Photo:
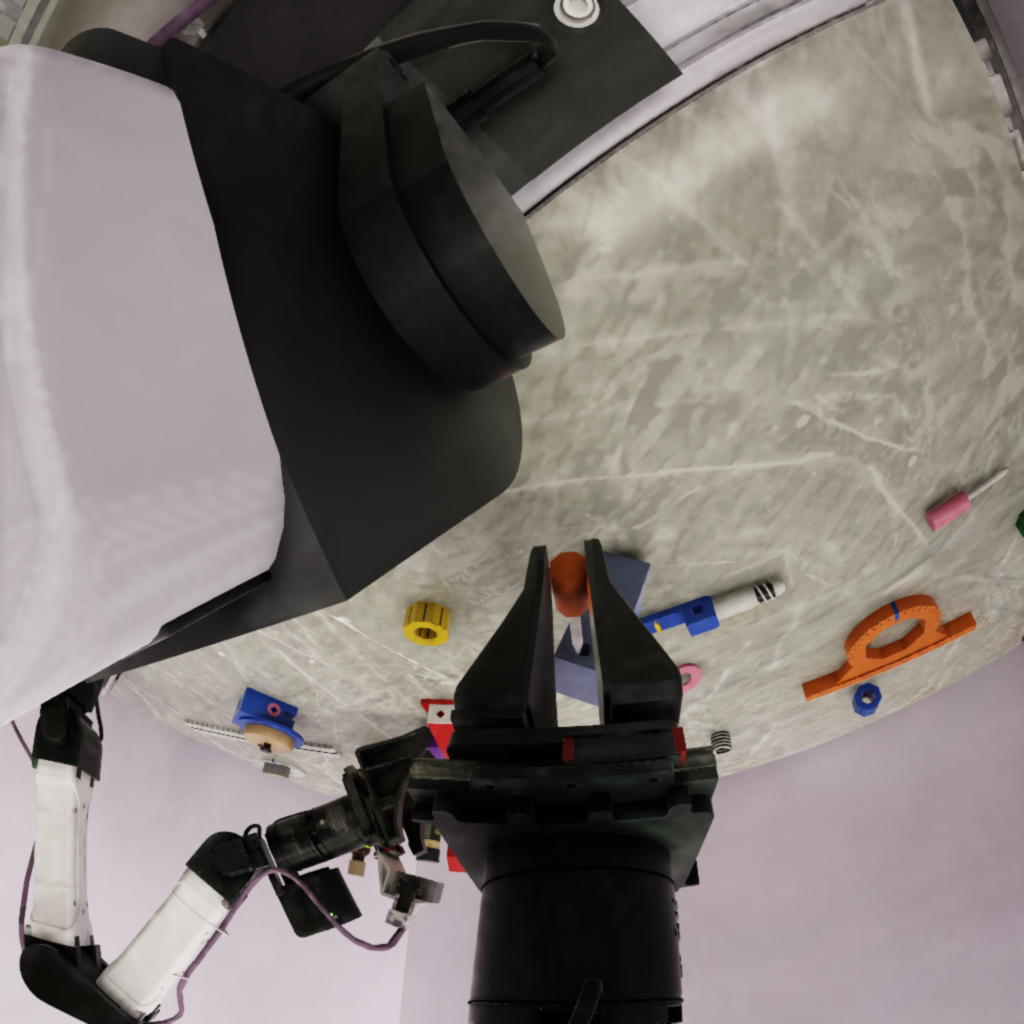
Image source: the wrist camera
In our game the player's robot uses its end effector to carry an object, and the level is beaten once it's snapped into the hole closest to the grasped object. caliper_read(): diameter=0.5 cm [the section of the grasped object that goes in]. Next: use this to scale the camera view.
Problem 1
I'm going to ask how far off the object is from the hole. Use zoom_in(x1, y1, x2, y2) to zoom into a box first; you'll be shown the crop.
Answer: zoom_in(530, 600, 630, 700)
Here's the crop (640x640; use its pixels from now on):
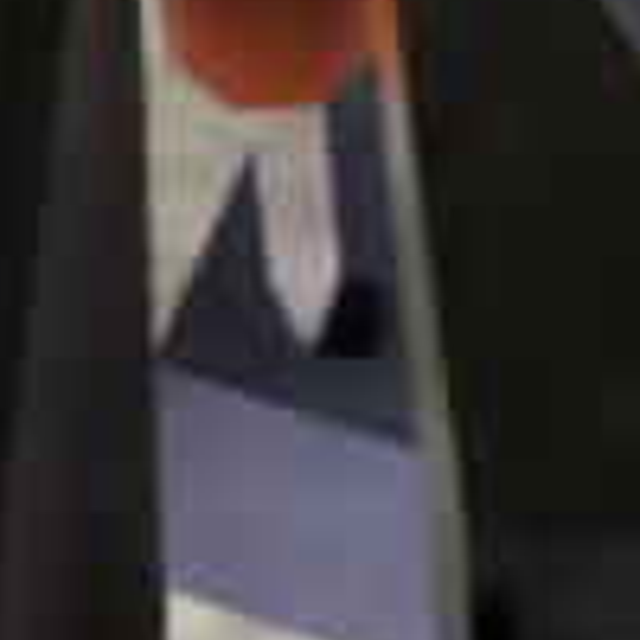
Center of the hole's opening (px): (348, 319)
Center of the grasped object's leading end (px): (310, 332)
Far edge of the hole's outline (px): (350, 277)
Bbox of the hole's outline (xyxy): [299, 278, 396, 361]
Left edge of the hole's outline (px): (299, 316)
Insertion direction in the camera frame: [0.08, 0.72, 0.69]
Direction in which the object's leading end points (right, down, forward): [0.16, 0.65, 0.74]
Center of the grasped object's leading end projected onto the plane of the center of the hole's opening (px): (309, 354)

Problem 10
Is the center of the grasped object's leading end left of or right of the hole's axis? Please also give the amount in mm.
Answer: Left, 2.9 mm

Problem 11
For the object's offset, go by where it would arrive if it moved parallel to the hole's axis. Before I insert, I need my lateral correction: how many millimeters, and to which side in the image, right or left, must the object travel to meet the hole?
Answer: 2.9 mm, right

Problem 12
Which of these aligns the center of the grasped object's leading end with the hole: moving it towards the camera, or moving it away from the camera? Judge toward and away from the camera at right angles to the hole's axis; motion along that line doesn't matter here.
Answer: Away

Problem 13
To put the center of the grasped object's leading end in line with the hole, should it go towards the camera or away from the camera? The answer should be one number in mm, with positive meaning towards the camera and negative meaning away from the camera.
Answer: -3.4

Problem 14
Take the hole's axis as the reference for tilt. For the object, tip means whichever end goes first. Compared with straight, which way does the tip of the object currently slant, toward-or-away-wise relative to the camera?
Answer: Away from the camera

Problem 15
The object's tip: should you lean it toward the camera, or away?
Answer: toward

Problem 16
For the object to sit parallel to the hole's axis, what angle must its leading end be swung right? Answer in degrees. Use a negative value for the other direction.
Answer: -4

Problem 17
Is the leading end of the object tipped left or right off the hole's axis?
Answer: Right
